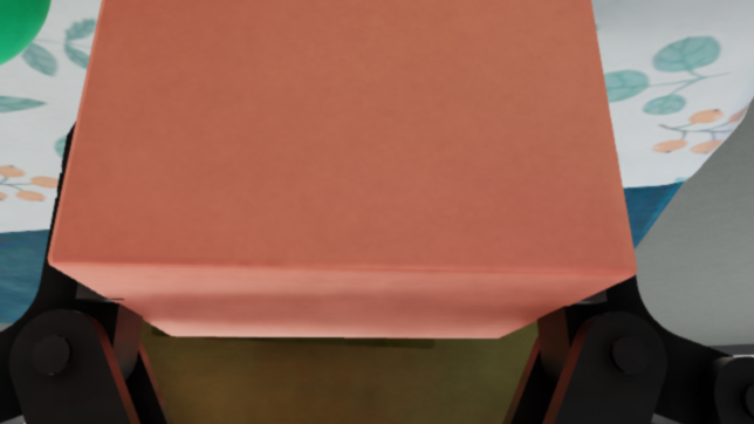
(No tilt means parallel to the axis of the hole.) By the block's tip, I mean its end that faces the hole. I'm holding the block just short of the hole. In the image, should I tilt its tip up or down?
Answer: Down
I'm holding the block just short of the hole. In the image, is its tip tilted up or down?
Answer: Up
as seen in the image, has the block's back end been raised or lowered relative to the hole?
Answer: it's been lowered.
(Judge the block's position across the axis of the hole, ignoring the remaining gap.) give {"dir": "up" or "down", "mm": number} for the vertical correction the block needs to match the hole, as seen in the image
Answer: {"dir": "up", "mm": 3.8}
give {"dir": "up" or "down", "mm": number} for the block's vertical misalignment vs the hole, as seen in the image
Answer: {"dir": "down", "mm": 3.8}
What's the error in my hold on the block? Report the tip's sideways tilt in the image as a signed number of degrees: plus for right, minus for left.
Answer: 16°
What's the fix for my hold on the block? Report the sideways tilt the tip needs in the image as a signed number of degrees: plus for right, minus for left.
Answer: -16°
